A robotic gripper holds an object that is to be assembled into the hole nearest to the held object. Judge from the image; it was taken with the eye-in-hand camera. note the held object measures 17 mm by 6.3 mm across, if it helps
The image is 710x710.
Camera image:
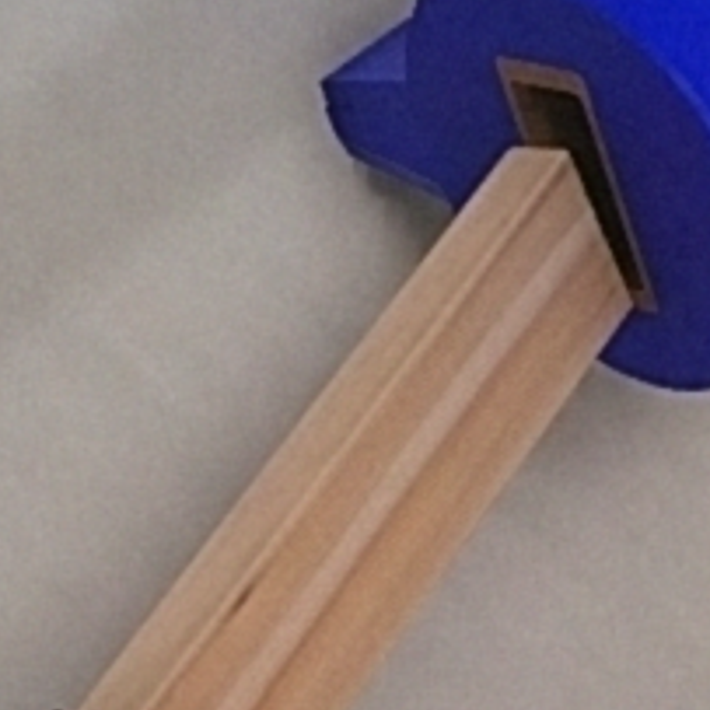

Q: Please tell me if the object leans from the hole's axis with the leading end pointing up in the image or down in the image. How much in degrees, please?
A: 13° up
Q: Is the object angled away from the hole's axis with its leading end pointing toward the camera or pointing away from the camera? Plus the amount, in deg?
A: 8° away
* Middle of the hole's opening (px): [577, 186]
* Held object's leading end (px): [573, 225]
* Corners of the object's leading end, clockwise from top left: [508, 145], [570, 148], [637, 303], [576, 298]
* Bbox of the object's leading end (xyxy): [508, 145, 637, 303]
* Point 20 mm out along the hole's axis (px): [405, 320]
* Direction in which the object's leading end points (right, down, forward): [0.55, -0.72, 0.43]
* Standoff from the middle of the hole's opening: 1.6 mm
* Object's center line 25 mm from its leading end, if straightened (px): [357, 394]
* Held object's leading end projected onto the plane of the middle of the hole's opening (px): [587, 215]
